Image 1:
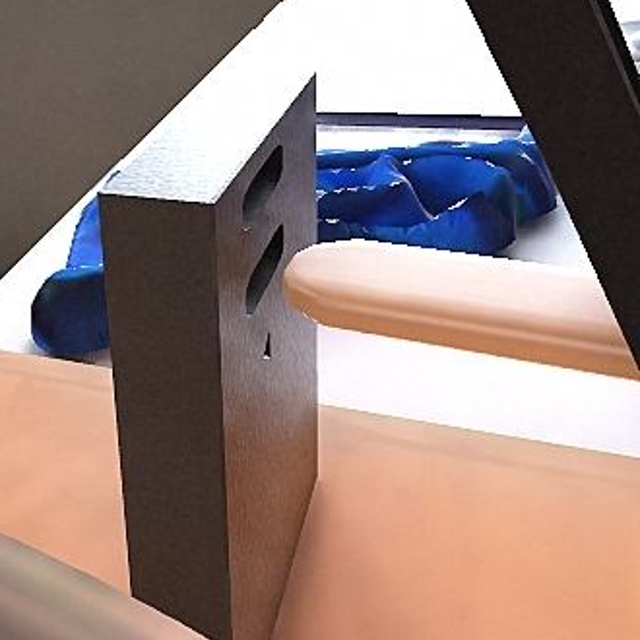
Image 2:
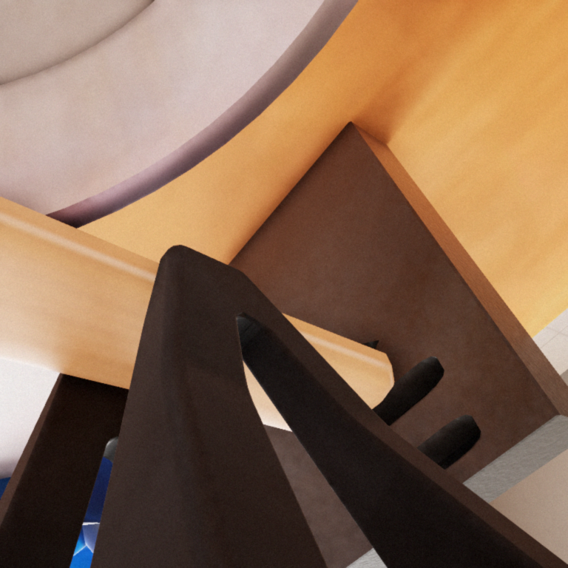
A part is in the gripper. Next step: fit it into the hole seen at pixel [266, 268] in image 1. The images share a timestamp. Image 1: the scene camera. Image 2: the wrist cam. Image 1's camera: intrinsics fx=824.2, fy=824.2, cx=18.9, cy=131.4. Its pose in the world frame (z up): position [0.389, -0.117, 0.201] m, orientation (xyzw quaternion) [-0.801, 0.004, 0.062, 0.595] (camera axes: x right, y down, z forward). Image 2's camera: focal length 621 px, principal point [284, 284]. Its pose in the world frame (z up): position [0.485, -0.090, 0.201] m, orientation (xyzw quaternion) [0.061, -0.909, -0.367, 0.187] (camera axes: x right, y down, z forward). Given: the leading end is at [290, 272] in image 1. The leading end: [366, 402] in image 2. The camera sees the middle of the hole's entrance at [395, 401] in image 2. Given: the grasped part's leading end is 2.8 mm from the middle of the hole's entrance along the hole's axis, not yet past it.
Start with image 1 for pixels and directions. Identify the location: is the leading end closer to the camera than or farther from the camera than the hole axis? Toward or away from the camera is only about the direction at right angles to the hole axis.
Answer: Farther
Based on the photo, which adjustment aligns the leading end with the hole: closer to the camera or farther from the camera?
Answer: Closer
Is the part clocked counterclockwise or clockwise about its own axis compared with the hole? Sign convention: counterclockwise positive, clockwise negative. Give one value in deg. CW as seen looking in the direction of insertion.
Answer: -2.0
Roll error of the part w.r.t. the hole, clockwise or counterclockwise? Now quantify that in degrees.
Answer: 2.0° clockwise
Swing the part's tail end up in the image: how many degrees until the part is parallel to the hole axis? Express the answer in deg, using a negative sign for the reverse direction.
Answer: -0.2
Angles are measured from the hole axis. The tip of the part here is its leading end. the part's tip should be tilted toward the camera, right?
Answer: yes
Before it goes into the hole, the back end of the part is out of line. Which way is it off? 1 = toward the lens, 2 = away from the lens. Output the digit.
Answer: 1
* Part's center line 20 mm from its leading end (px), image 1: [424, 289]
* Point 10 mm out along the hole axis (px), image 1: [331, 276]
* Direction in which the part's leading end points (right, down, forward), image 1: [-0.84, -0.04, 0.55]
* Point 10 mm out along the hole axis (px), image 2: [364, 393]
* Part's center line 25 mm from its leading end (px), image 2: [287, 380]
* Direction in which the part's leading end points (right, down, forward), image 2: [0.68, 0.30, 0.67]
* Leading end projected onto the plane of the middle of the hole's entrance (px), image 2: [375, 404]
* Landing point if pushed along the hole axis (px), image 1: [273, 270]
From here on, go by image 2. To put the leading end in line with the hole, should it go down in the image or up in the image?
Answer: Up
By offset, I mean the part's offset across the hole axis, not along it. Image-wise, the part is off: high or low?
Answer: Low
